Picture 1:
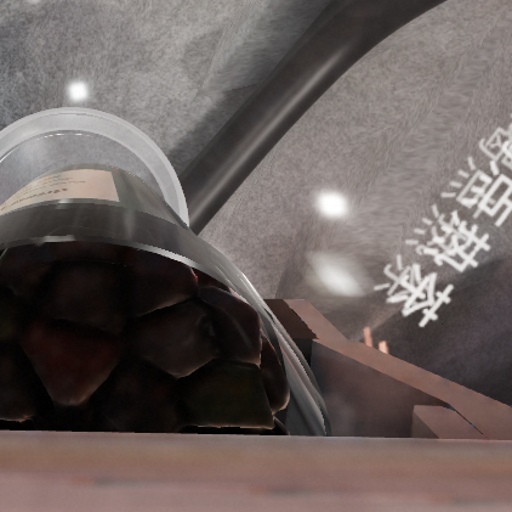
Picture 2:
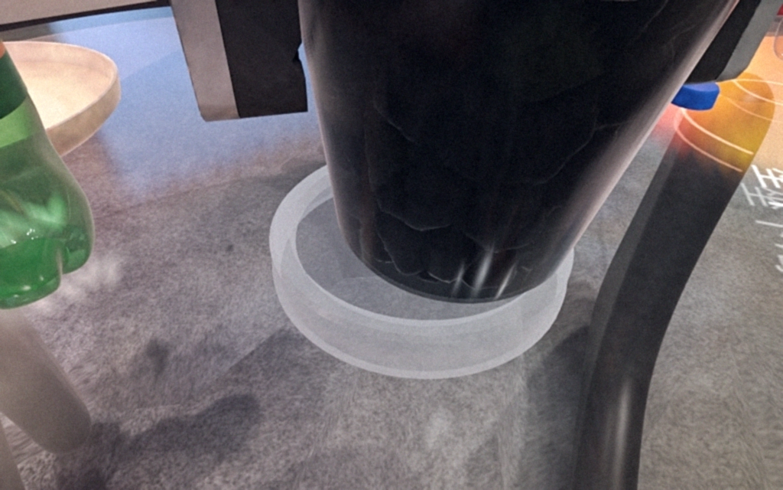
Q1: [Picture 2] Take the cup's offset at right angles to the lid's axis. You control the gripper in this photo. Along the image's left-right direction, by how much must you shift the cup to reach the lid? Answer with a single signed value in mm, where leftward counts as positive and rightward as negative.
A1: +7.0 mm
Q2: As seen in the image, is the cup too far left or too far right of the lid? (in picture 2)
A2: Too far right
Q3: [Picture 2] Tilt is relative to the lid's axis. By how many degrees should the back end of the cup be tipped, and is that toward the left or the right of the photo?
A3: 3°, toward the left.
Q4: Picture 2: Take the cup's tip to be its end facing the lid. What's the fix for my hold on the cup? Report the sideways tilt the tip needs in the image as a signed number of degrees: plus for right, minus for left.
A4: 3°
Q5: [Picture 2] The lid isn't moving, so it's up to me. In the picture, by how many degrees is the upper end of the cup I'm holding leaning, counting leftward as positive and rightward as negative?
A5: -3°
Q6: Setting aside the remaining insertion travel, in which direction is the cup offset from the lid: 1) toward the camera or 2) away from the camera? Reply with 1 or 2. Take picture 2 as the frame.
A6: 1
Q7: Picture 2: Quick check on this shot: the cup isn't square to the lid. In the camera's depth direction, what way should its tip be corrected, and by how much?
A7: Toward the camera, 4°
